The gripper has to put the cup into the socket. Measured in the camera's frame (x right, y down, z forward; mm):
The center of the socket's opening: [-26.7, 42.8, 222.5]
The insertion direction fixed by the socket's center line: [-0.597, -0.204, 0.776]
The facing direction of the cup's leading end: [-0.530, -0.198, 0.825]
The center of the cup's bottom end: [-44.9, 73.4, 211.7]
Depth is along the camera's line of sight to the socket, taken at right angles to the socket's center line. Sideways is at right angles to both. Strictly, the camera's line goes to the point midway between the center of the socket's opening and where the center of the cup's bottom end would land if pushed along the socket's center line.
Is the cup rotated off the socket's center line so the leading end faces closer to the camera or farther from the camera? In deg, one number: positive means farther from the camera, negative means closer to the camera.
+4
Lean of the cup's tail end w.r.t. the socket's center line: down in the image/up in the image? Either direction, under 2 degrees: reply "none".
down
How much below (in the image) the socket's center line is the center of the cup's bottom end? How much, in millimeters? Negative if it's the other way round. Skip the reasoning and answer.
+37
